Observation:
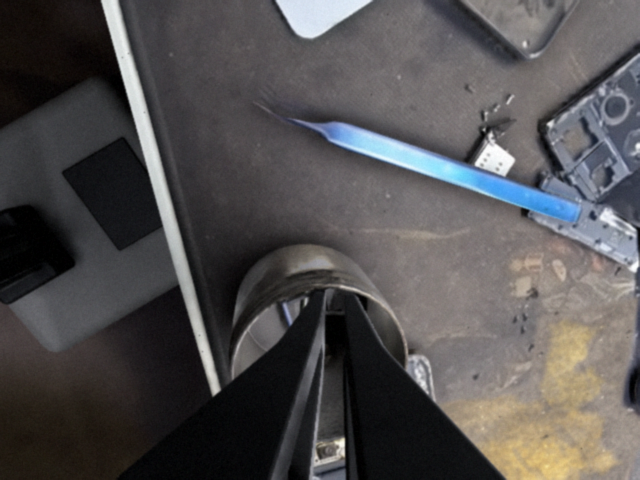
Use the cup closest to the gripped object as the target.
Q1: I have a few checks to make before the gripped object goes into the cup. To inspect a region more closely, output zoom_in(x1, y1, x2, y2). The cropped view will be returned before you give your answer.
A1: zoom_in(90, 100, 470, 480)
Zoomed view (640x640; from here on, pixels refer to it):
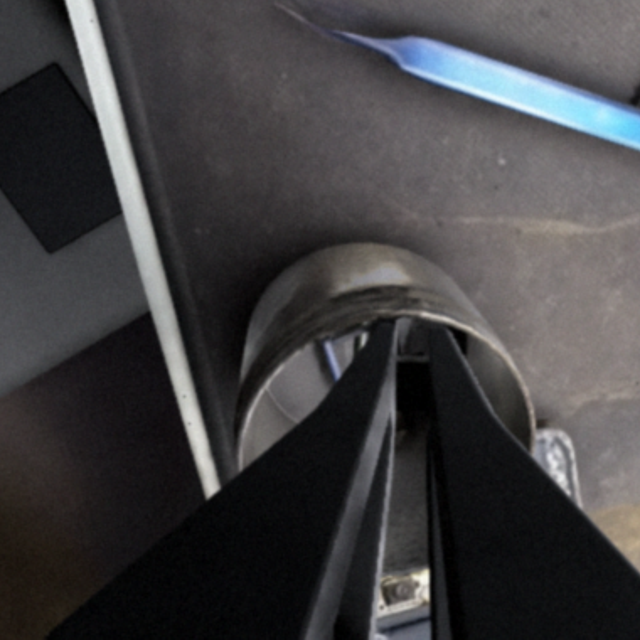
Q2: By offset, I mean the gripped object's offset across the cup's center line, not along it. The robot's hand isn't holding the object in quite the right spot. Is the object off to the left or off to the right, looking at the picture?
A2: It's off to the right.
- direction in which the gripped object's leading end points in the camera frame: [0.02, 0.02, 1.00]
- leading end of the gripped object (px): (412,379)
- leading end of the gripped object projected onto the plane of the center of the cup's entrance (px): (410,375)
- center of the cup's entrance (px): (390,451)
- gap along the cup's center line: 1.6 mm
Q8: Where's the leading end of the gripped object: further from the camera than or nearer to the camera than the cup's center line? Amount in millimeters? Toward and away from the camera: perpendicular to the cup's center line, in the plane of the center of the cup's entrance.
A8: nearer, 13.4 mm
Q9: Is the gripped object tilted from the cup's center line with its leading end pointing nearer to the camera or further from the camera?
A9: further
